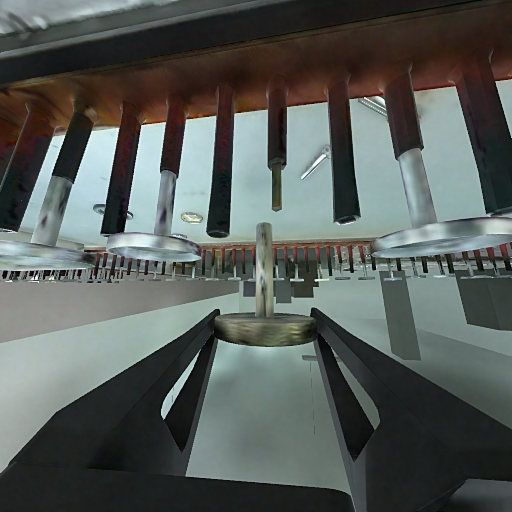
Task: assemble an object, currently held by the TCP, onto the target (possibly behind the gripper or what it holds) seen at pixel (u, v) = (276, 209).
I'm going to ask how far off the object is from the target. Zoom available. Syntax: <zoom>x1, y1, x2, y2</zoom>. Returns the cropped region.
<zoom>220, 170, 320, 270</zoom>
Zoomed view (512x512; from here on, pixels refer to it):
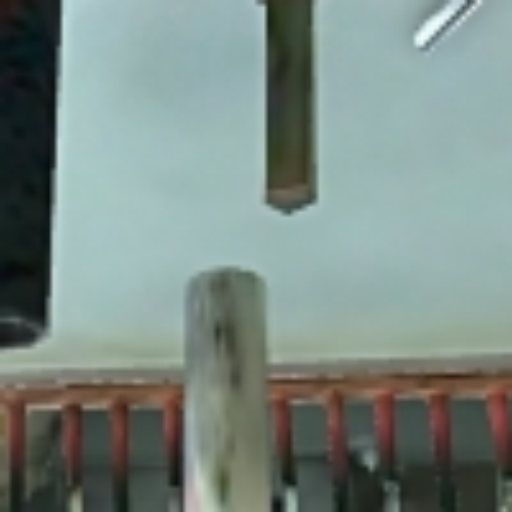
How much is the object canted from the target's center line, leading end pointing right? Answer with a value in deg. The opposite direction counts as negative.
0
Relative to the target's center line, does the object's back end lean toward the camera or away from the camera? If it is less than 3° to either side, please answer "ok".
Toward
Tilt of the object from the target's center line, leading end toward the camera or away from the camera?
Away
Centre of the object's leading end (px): (226, 287)
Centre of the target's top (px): (291, 201)
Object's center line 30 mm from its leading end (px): (227, 477)
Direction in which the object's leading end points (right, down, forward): [0.01, -0.96, 0.27]
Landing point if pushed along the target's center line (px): (225, 209)
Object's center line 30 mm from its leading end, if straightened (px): (229, 480)
